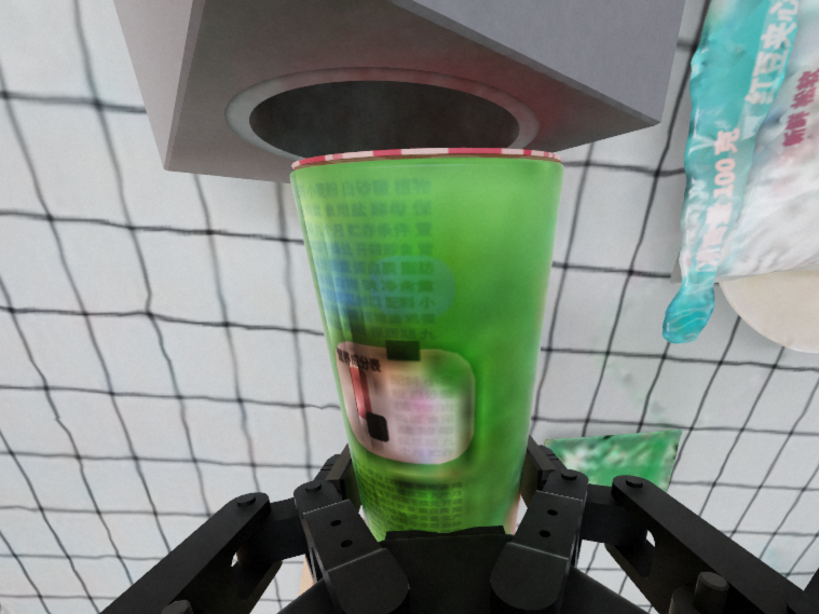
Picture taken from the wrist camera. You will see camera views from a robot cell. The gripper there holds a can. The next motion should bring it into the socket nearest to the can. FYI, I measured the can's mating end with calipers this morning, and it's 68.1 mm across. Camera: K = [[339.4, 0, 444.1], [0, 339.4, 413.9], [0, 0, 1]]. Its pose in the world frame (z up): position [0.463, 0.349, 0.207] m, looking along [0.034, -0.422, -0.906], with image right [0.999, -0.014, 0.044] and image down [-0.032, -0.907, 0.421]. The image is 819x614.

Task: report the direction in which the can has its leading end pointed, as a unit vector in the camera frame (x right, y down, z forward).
[-0.03, -0.85, -0.53]
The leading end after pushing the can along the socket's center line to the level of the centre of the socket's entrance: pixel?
[427, 127]
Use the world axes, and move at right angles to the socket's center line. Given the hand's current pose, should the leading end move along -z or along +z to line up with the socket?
-z
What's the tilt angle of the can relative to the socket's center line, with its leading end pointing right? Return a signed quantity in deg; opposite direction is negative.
-1
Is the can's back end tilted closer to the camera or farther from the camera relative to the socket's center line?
farther
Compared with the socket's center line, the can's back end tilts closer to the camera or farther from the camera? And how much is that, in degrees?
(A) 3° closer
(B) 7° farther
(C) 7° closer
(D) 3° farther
B
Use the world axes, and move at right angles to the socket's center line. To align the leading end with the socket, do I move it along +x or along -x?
-x
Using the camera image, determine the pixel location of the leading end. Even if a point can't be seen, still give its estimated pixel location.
[428, 164]
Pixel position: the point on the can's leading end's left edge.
[296, 168]
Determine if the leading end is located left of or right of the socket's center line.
right
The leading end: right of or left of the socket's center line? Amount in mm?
right, 9 mm
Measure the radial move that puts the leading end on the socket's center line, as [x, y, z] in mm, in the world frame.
[-9.8, 0.0, -9.6]
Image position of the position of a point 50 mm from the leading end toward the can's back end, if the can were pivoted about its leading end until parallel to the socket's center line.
[433, 355]
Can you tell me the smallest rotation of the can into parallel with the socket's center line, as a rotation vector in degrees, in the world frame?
[-7, 0, -1]
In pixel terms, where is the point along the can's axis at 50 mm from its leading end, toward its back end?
[436, 349]
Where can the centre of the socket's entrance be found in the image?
[391, 139]
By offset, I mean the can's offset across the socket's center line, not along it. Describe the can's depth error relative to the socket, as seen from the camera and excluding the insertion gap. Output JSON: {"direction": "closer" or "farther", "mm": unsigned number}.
{"direction": "closer", "mm": 10}
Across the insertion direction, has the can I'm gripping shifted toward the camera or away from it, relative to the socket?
It has shifted toward the camera.
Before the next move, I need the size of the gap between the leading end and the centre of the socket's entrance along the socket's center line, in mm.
8 mm
